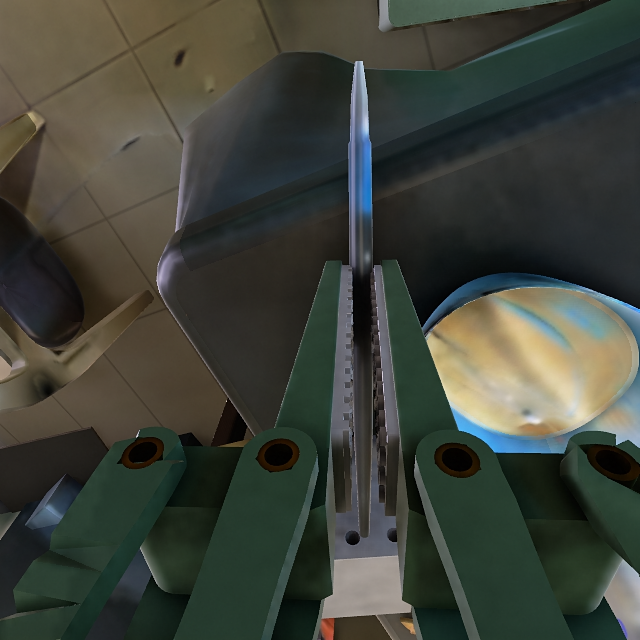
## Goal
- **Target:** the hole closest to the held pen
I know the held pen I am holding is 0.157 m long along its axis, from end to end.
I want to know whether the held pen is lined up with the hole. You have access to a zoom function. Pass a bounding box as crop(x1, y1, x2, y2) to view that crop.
crop(290, 480, 400, 590)
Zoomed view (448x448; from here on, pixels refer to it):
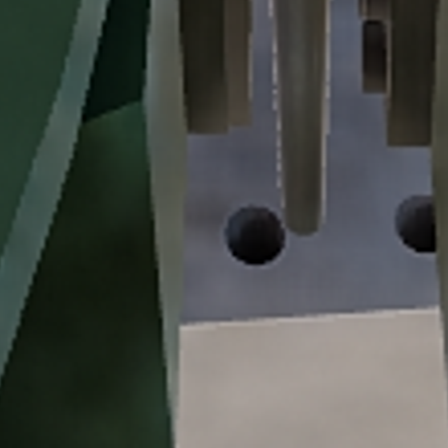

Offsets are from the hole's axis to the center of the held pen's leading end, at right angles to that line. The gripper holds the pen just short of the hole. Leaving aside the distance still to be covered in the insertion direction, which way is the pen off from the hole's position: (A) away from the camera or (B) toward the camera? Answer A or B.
B

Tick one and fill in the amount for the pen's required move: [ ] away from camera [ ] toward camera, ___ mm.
Away from camera, 2.2 mm

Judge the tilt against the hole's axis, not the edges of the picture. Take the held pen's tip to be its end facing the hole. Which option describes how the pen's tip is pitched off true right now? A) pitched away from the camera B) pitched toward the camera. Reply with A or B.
B

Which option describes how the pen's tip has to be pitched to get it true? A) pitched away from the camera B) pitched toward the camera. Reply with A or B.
A

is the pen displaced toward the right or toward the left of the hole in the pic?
toward the right

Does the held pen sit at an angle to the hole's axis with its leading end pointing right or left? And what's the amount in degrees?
Right, 1°
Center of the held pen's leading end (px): (302, 225)
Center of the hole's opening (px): (255, 235)
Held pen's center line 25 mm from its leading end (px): (300, 11)
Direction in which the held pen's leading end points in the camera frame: [0.05, 0.93, 0.36]
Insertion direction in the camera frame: [0.04, 0.85, 0.53]
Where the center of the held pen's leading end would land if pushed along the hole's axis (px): (301, 260)
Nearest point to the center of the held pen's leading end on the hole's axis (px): (255, 200)
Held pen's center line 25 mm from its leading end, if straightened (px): (307, 54)
